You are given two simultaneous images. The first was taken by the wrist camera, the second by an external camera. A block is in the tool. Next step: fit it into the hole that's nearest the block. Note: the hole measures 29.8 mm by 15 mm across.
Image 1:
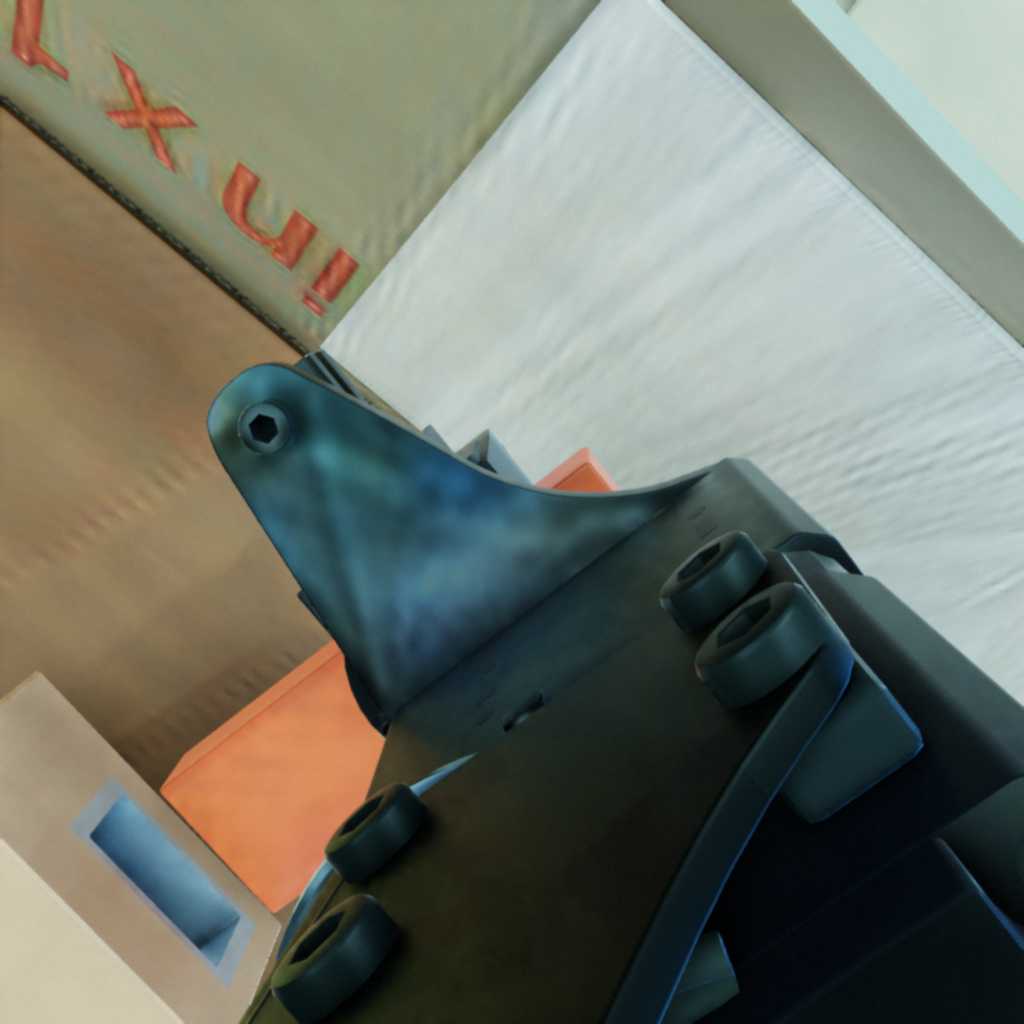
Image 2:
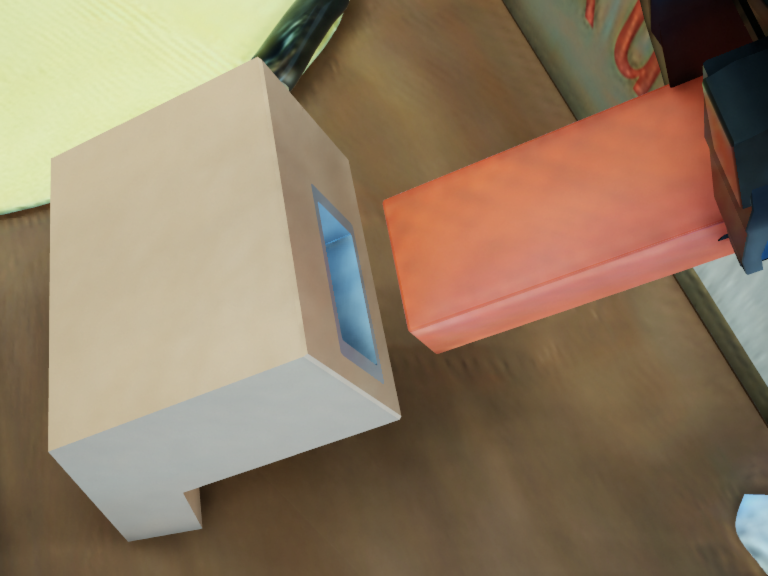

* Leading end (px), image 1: (226, 833)
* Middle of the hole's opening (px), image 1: (168, 878)
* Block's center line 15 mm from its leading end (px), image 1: (293, 783)
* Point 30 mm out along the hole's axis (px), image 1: (302, 772)
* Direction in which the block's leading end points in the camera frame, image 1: [-0.78, 0.60, 0.17]
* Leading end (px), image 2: (408, 277)
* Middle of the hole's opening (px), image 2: (347, 282)
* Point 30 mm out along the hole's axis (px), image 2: (496, 224)
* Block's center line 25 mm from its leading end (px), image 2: (533, 230)
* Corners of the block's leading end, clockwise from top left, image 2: (380, 199), (408, 229), (435, 355), (407, 332)
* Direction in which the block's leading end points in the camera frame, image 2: [-0.89, 0.33, 0.30]
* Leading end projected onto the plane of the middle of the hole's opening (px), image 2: (358, 296)
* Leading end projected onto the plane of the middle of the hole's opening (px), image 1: (181, 869)
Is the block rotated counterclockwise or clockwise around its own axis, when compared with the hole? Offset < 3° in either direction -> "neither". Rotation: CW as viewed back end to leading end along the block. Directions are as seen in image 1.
neither
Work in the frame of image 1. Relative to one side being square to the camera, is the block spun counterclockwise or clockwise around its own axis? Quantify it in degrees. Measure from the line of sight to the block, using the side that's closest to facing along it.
14° counterclockwise
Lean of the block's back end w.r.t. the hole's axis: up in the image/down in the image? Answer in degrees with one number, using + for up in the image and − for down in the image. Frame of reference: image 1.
-1
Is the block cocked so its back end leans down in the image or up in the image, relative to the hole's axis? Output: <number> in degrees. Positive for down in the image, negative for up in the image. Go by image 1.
1
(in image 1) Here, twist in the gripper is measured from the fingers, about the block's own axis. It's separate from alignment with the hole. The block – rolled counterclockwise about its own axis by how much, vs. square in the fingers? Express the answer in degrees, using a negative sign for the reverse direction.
1
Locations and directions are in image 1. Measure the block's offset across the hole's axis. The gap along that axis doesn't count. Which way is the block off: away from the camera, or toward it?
away
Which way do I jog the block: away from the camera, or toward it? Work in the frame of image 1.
toward
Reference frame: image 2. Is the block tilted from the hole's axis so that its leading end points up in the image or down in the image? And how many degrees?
1° up
